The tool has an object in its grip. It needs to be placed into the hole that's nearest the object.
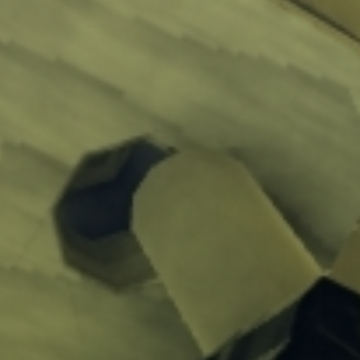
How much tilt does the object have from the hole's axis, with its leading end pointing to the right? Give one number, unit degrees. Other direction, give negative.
-2

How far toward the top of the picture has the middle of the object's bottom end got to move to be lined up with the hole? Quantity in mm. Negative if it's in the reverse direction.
-1.4

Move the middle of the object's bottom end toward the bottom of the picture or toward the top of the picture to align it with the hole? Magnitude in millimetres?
down, 1.4 mm

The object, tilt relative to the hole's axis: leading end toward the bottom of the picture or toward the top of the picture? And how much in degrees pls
up, 7°

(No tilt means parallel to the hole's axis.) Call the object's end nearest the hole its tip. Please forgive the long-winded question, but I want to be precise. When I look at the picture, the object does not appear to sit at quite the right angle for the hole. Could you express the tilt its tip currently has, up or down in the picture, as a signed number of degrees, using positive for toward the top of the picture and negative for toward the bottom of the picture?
+7°

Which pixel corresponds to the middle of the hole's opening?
[133, 216]

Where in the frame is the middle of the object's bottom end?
[192, 206]

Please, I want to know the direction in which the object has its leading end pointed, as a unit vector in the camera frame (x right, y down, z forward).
[-0.31, -0.31, 0.90]

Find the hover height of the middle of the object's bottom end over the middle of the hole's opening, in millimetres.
2.9 mm

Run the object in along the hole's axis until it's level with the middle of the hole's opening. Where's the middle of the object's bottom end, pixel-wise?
[183, 193]

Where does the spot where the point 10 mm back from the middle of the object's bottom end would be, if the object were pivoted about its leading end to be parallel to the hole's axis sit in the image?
[228, 253]
